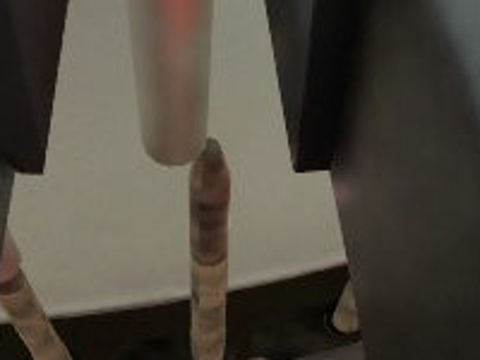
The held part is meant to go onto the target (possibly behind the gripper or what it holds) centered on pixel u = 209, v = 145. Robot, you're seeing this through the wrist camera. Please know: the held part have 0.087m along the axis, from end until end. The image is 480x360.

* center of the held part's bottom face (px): (174, 137)
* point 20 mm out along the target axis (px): (209, 87)
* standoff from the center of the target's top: 1.0 cm
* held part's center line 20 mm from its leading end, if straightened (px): (170, 73)
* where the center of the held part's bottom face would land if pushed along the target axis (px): (175, 163)
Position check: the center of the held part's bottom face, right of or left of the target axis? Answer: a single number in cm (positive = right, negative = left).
-0.7
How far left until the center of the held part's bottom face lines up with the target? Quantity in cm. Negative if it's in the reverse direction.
-0.7
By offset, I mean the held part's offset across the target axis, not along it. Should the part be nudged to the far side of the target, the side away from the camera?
Yes
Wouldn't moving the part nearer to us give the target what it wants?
No
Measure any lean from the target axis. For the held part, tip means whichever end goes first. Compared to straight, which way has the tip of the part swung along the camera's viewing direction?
Away from the camera
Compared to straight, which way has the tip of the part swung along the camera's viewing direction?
Away from the camera
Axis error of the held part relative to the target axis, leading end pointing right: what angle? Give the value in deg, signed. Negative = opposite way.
-1
